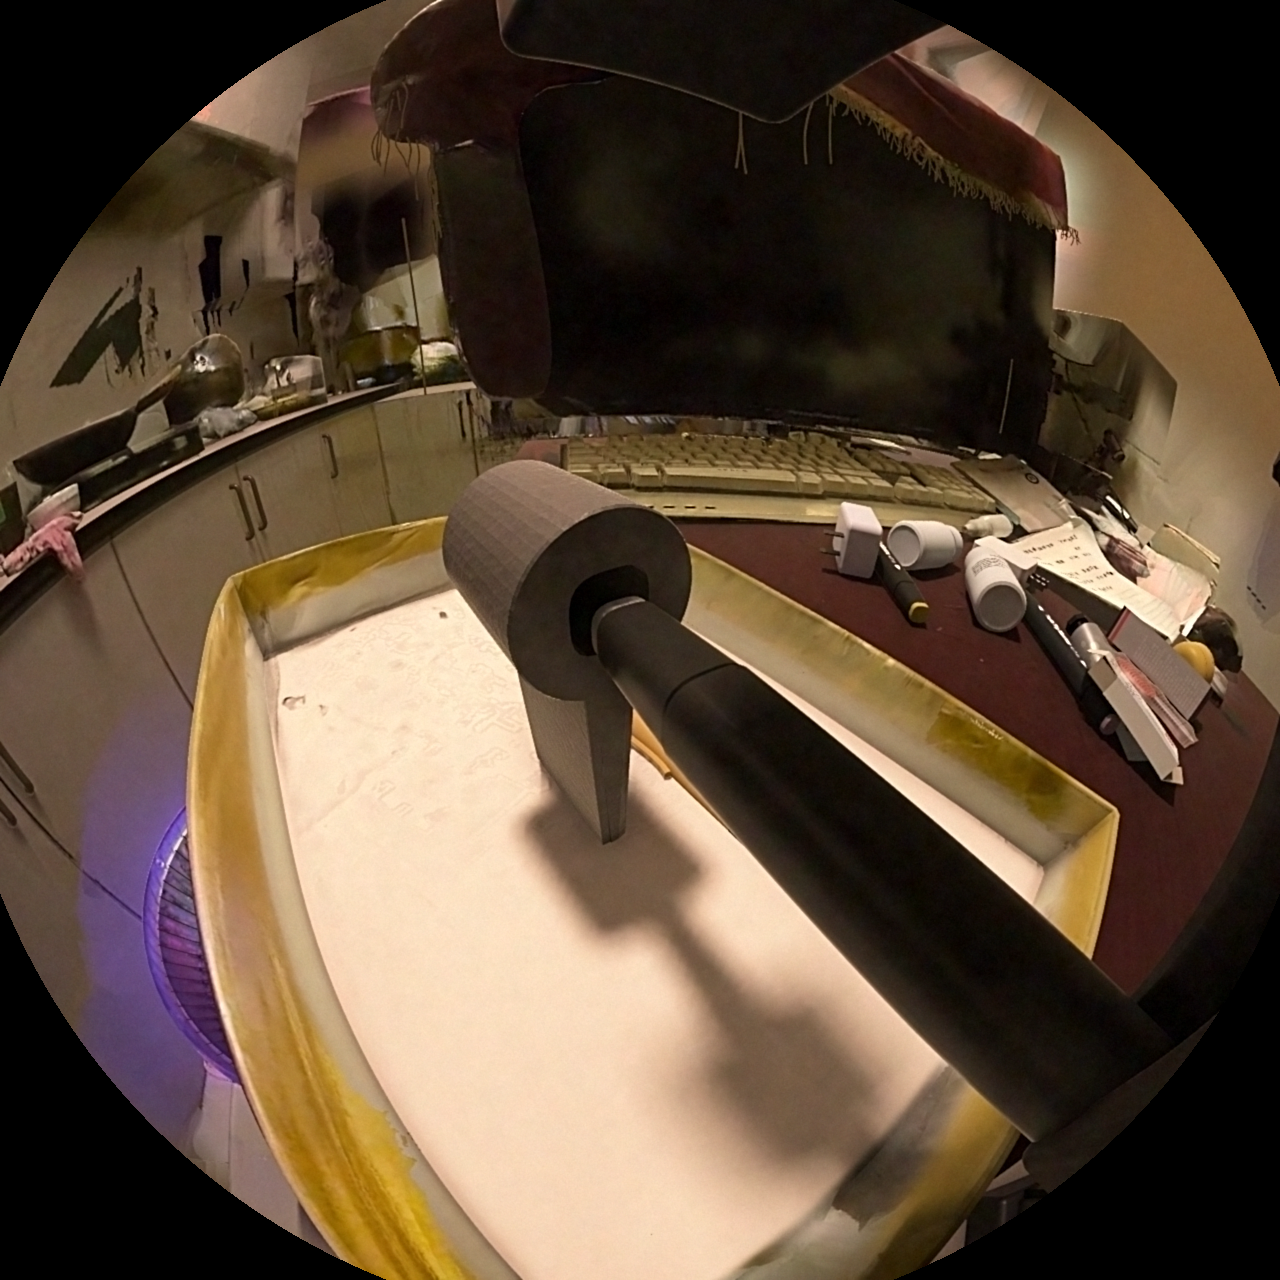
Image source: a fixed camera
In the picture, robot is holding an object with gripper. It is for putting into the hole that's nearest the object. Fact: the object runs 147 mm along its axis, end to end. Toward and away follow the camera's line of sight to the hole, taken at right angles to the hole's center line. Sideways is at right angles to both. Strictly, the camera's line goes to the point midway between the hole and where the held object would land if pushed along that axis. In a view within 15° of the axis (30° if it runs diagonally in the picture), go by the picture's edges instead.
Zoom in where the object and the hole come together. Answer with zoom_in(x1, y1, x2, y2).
zoom_in(450, 520, 850, 920)
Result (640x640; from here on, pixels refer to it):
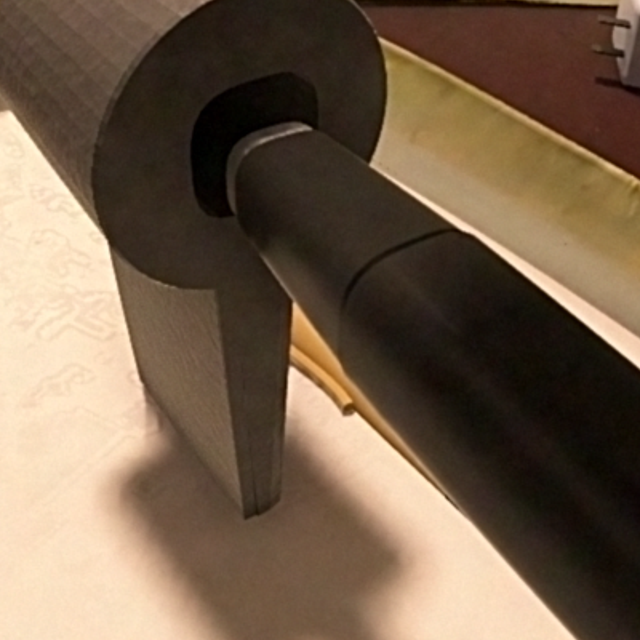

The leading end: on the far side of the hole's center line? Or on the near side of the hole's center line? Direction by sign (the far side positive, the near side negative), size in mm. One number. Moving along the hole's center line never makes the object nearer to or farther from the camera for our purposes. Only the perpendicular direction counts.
1.3

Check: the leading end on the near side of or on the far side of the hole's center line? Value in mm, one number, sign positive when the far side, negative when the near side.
1.3

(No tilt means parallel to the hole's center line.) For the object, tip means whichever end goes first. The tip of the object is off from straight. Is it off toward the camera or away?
away

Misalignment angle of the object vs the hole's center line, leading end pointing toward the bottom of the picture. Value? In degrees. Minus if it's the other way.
-3

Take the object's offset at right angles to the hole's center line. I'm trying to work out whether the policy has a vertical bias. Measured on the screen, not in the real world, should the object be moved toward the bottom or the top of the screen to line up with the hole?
Top

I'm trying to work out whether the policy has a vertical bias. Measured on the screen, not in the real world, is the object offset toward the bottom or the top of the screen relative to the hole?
Bottom

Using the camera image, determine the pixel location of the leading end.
(269, 168)

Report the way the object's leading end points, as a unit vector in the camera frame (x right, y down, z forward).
[-0.51, -0.49, 0.71]

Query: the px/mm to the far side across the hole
6.5

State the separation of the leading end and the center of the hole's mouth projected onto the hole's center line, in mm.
2.3

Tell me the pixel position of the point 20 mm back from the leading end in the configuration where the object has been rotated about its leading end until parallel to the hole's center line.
(390, 266)

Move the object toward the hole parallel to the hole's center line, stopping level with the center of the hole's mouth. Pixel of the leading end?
(257, 158)
